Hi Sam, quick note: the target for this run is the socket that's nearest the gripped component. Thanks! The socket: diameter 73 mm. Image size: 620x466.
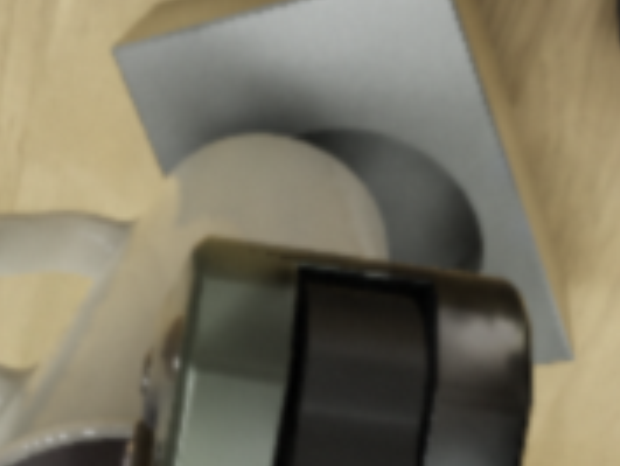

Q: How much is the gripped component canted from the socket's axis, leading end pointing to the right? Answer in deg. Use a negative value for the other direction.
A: -4.5
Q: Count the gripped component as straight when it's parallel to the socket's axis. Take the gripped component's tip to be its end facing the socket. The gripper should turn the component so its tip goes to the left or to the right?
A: So the tip goes to the right.
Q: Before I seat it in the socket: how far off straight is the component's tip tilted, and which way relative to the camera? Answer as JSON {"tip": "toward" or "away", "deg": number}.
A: {"tip": "away", "deg": 4.8}
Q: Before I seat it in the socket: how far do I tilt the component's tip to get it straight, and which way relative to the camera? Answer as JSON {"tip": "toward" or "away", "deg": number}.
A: {"tip": "toward", "deg": 4.8}
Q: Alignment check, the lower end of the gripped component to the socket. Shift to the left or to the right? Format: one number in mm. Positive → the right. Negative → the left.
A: 24
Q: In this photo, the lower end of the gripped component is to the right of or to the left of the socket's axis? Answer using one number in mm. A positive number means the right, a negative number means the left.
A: -24
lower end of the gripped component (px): (267, 241)
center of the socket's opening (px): (355, 241)
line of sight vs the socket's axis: 34.0°
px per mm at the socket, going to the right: 3.5
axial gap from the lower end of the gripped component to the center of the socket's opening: 11 mm
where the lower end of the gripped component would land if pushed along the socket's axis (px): (275, 221)
